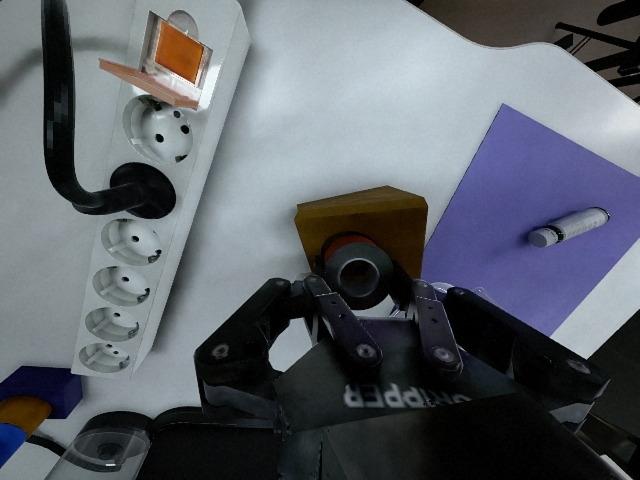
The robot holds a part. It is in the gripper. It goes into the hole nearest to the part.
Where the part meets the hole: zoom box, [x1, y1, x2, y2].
[290, 220, 410, 340]
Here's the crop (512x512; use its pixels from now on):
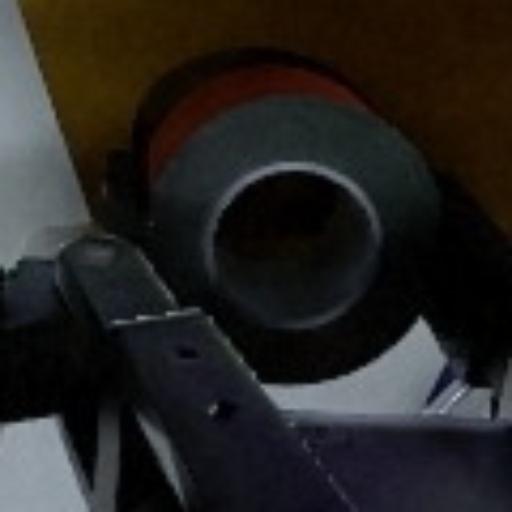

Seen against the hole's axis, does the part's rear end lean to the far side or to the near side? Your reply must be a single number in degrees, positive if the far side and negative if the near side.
-27

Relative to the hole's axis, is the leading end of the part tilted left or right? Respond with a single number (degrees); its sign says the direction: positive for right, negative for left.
-10

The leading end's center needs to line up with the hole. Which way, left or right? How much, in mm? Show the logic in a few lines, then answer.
Leading end at [268, 196], hole at [255, 152]
Gap along the axis ≈ 12.9 mm
Pushed straight in, it lands at [271, 151]
Its miss has a component of 15.2 px right
Scale that way ≈ 4.89 px/mm
Offset = 15.2 / 4.89 = 3.1 mm
Answer: left, 3.1 mm

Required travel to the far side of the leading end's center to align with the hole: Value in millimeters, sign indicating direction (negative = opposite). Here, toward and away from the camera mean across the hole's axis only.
+0.6
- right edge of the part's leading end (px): [401, 201]
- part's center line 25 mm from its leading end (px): [291, 244]
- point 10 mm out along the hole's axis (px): [252, 186]
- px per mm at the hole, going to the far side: 3.5
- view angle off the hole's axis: 43°
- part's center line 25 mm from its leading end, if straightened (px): [261, 298]
